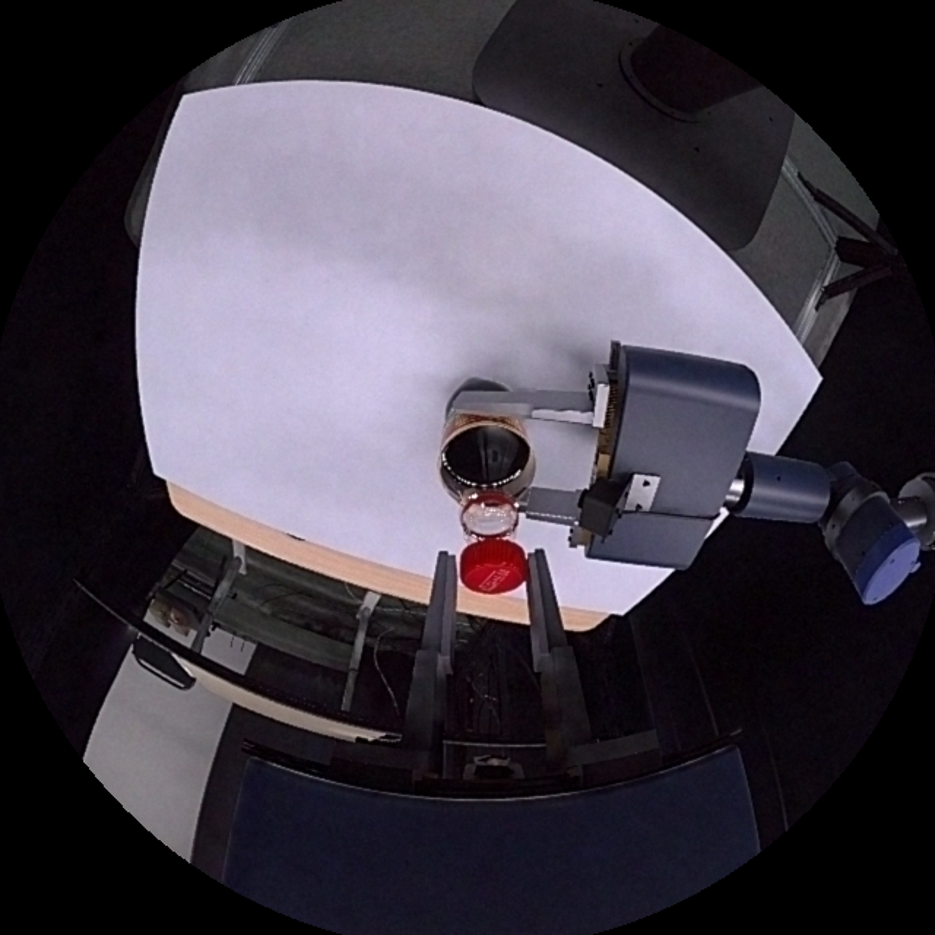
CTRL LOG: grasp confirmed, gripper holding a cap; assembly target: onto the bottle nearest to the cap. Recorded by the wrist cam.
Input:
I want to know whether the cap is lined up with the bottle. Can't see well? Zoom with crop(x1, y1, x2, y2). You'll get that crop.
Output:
crop(400, 440, 550, 590)
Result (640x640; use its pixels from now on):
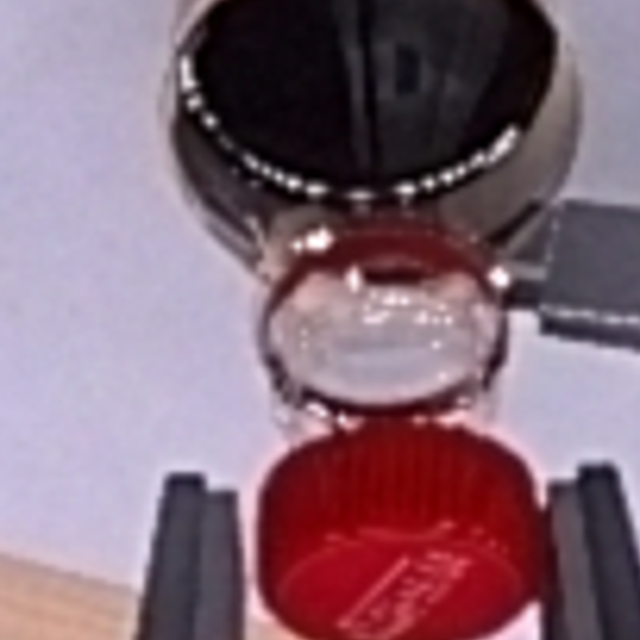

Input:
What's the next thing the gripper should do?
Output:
Tilt the cap's rear end 6 degrees toward the viewer, pivoting on its leading end. Move the cap 1.9 mm away from the viewer. Then guide it straight on.

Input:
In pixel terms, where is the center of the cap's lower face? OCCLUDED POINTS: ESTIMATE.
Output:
(397, 499)

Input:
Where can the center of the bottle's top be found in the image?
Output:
(389, 417)

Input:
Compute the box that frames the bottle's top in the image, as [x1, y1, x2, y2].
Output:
[278, 338, 498, 486]

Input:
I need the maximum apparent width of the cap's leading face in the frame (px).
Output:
280

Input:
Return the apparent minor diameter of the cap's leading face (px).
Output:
155

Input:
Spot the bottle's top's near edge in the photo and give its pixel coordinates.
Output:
(384, 338)

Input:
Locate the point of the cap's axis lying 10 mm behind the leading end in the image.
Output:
(399, 578)

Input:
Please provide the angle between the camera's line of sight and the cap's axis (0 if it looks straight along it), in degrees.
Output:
56

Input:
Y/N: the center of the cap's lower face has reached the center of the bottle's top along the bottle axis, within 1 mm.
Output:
No

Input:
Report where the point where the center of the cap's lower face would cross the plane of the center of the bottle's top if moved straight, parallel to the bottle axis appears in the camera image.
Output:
(391, 405)

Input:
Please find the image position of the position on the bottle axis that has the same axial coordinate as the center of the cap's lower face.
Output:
(394, 510)

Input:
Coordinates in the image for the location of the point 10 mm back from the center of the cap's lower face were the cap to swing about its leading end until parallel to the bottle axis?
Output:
(401, 573)
